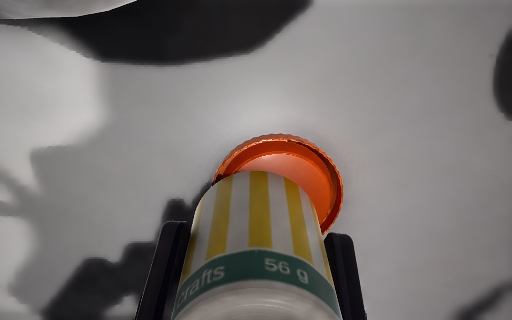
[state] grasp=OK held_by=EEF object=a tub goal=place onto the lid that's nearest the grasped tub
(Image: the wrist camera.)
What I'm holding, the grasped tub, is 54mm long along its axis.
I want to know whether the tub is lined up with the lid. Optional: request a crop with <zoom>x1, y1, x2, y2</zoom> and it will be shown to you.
<zoom>110, 50, 380, 320</zoom>
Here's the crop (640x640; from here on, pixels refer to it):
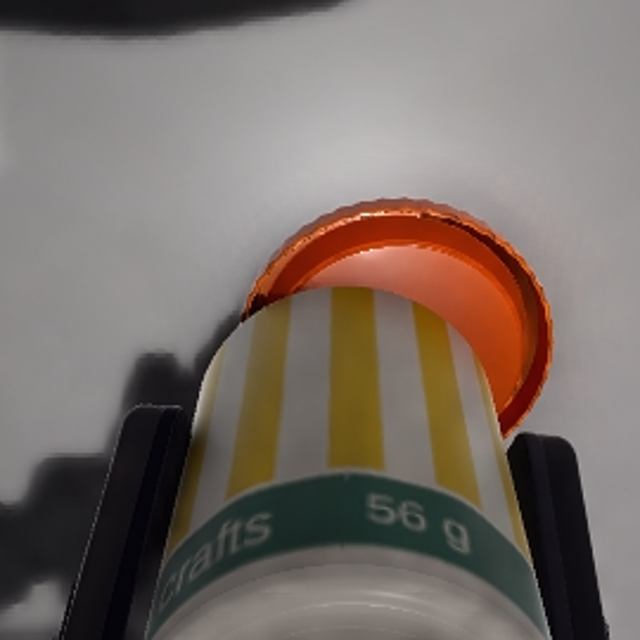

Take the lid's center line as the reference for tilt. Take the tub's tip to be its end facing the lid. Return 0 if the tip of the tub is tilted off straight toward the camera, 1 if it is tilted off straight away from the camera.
1

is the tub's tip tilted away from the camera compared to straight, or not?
yes

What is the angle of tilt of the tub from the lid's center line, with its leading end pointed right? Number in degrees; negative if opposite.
0.1

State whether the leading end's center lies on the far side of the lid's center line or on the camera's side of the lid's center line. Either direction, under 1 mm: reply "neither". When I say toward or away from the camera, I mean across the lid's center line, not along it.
Far side

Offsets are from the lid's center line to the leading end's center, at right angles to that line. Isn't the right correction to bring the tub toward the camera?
Yes
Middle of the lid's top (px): (396, 361)
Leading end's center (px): (345, 425)
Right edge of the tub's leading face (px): (493, 413)
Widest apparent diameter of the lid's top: 260 px
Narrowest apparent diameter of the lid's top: 222 px
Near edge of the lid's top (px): (387, 240)
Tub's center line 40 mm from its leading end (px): (347, 630)
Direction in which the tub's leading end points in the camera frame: [0.00, -0.29, 0.96]
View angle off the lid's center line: 32.2°

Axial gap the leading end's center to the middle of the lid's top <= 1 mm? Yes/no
No
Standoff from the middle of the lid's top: 0.72 cm
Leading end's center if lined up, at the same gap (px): (400, 386)
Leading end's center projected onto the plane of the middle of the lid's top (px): (344, 398)
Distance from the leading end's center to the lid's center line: 1.10 cm
